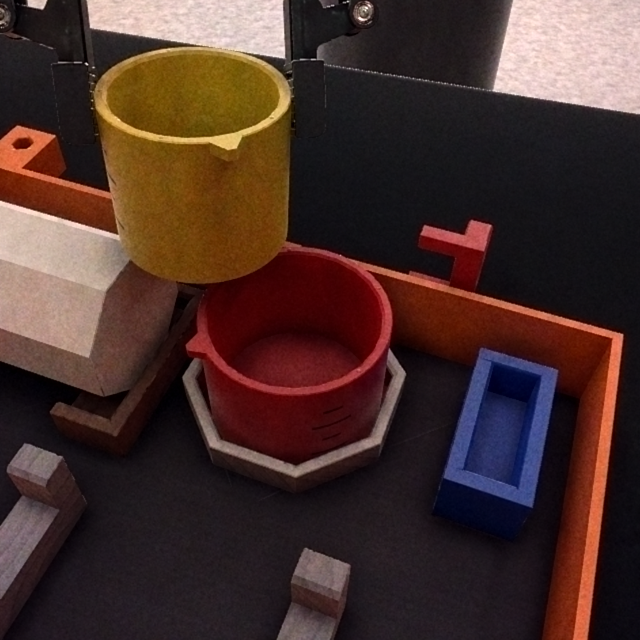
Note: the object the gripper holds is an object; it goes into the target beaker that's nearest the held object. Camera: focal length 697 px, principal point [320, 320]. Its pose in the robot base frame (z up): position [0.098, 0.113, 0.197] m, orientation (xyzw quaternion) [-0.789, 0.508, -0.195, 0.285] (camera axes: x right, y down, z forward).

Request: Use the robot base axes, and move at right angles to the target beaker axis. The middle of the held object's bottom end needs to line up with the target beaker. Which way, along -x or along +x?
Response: -x

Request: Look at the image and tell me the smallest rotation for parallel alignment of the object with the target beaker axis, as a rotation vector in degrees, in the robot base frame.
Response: [0, -4, 0]

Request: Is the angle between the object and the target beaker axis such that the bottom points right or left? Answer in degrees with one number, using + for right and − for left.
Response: -3

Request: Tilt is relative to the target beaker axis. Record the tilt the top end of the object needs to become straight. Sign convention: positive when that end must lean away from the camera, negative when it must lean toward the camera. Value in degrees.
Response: -4°

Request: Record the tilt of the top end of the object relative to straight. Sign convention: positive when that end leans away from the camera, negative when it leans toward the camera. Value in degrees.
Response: 4°

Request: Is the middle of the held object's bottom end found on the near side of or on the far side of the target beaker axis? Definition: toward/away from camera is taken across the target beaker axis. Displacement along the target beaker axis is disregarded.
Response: far side

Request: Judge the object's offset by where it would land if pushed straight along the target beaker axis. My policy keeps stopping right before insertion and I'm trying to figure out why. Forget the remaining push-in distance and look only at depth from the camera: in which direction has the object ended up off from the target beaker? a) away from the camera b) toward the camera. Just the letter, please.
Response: a

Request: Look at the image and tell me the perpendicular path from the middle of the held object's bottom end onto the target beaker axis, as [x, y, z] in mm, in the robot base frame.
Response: [-7.9, -32.6, 0.0]

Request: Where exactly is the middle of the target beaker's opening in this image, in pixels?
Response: [295, 313]

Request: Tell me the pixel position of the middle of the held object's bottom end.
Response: [204, 228]

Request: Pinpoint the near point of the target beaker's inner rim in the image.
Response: [304, 387]

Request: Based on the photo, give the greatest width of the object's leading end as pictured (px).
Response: 167 px

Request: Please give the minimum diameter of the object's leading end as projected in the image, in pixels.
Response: 104 px

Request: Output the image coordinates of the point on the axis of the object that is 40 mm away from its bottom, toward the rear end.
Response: [194, 101]

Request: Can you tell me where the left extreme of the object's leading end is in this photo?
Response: [119, 230]

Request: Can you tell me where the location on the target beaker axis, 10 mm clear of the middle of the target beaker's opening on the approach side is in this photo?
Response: [294, 290]

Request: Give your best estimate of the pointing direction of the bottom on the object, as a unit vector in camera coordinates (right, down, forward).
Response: [-0.06, 0.70, 0.72]

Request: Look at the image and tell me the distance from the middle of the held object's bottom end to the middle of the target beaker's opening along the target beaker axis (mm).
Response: 13.7 mm

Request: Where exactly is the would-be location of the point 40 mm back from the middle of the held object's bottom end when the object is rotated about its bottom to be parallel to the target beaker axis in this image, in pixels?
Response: [187, 106]

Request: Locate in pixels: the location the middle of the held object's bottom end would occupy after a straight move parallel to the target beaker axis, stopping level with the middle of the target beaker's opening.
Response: [209, 261]

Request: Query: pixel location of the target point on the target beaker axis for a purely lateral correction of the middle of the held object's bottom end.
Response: [294, 280]
